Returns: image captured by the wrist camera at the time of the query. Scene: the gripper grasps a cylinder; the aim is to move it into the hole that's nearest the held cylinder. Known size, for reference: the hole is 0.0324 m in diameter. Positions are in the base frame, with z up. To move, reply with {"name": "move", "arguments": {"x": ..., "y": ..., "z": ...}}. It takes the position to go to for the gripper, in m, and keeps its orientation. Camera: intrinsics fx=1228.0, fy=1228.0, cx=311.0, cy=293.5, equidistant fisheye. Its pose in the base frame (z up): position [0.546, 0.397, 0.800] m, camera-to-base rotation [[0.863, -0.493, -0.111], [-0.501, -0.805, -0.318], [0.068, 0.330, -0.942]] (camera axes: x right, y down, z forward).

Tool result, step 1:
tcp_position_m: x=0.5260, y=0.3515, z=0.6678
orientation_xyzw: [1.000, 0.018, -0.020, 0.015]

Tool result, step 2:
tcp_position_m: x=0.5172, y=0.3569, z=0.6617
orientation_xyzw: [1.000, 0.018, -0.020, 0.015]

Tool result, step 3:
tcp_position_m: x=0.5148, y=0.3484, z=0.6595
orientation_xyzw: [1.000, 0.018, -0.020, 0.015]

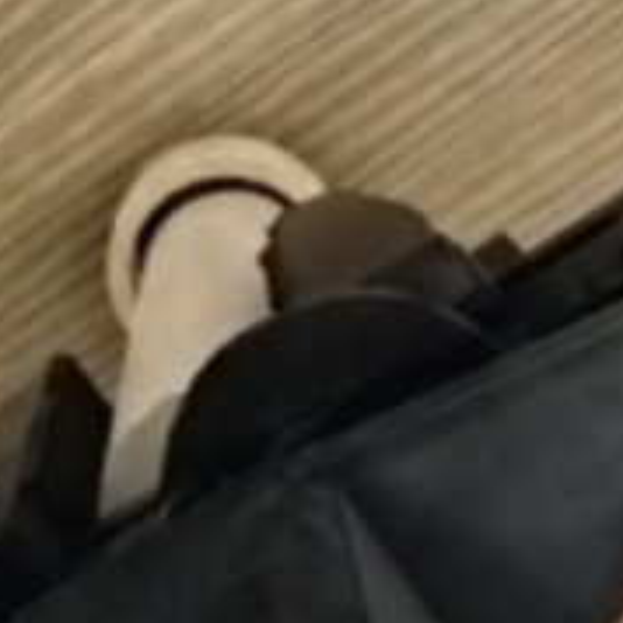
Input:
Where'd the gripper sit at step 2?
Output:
x=0.5172, y=0.3569, z=0.6617
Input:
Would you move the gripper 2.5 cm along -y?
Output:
{"name": "move", "arguments": {"x": 0.5148, "y": 0.3234, "z": 0.6595}}
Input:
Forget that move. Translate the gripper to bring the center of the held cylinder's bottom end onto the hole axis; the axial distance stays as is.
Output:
{"name": "move", "arguments": {"x": 0.5143, "y": 0.3489, "z": 0.6595}}
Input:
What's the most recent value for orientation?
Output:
[1.000, 0.018, -0.020, 0.015]
